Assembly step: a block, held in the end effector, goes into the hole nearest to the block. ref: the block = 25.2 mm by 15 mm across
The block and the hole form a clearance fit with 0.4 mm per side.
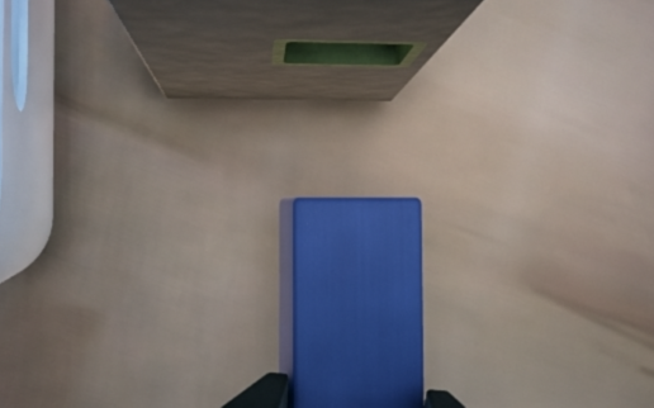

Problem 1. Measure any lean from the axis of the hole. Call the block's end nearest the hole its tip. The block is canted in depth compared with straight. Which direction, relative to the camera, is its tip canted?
Toward the camera
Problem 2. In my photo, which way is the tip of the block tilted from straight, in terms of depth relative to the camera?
Toward the camera
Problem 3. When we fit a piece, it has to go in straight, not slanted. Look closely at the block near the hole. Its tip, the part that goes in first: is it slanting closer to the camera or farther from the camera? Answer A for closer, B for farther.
A
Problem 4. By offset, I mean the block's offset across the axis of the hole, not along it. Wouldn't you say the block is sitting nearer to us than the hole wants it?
Yes
